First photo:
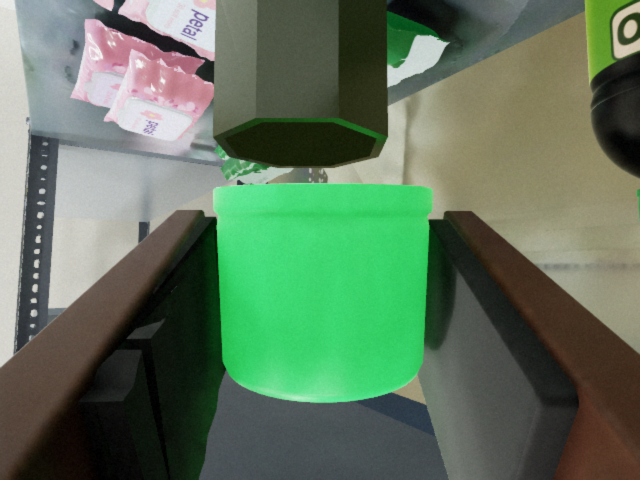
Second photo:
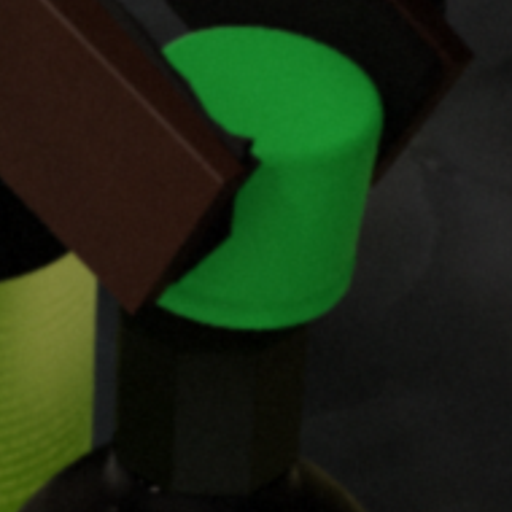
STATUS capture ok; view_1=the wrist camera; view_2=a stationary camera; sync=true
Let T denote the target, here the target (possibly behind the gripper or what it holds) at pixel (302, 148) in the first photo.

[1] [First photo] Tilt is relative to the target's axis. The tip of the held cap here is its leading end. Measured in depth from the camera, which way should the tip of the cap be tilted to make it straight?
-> Away from the camera
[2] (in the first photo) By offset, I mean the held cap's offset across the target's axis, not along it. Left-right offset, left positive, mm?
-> -2.9 mm
